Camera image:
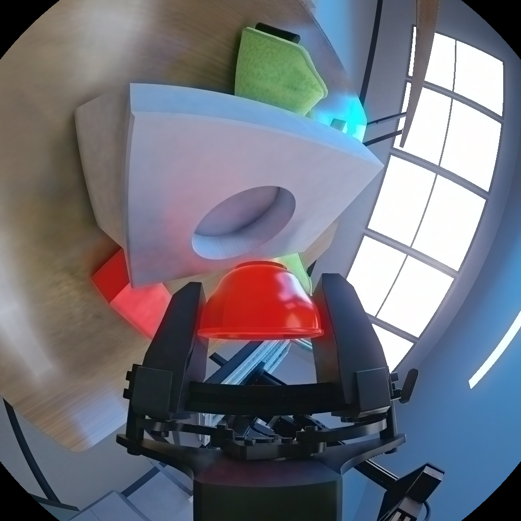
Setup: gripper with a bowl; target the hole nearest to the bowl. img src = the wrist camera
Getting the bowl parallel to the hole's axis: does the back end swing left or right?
right
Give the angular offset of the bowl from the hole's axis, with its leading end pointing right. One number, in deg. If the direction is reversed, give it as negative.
25
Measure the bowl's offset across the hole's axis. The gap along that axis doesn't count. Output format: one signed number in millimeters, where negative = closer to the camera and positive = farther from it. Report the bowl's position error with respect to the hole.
19.4
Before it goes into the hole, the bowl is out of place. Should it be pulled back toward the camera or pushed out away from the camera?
Pulled back
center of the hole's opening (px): x=246, y=227
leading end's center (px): x=260, y=271
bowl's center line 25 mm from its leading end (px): x=260, y=333
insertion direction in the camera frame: [-0.43, -0.83, 0.35]
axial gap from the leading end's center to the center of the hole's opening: 9.7 mm
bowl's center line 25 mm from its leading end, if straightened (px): x=288, y=326
